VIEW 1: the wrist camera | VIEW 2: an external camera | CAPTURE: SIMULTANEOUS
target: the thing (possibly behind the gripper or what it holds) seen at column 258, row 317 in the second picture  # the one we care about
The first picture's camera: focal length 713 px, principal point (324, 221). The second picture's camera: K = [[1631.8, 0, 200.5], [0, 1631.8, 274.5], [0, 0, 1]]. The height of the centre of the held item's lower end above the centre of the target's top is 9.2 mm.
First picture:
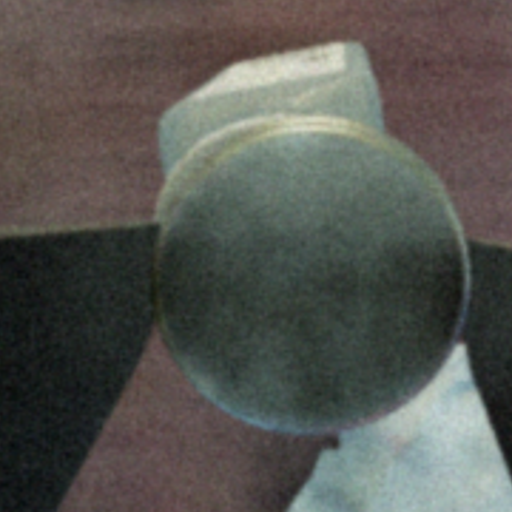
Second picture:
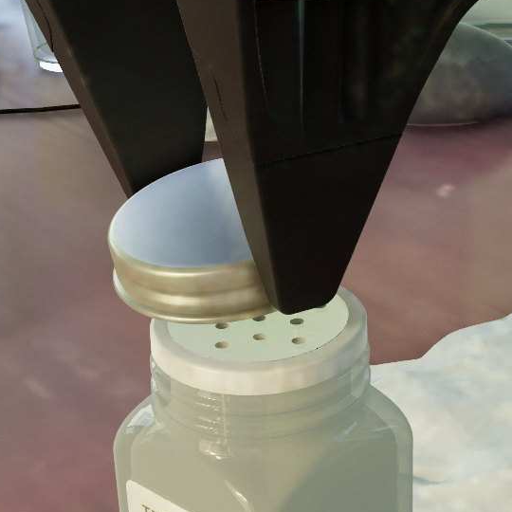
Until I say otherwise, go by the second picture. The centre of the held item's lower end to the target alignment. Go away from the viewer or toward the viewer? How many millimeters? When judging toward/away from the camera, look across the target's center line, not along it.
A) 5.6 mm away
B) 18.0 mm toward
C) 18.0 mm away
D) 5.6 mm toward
D
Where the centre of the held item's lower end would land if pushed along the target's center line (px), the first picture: (314, 246)
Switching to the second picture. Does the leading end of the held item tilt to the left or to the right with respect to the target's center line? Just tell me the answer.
Right
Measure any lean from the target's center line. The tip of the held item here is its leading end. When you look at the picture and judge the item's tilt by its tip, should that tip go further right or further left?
The tip should go further left.
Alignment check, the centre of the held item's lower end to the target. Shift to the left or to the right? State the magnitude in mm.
Right, 3.8 mm
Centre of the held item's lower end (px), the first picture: (312, 268)
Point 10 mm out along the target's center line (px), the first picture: (266, 270)
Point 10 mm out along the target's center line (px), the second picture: (256, 267)
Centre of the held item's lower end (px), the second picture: (234, 259)
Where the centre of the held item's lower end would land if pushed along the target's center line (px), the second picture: (237, 304)
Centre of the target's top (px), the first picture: (272, 246)
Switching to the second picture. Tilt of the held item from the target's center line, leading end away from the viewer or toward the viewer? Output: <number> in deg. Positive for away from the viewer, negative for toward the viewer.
4
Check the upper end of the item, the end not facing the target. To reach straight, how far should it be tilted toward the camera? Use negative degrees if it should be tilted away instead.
-4°
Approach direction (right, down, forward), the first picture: [0.02, -0.31, 0.95]
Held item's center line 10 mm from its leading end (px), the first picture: (311, 285)
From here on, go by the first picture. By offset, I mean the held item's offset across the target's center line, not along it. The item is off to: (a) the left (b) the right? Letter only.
b
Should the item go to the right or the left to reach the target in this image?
The left
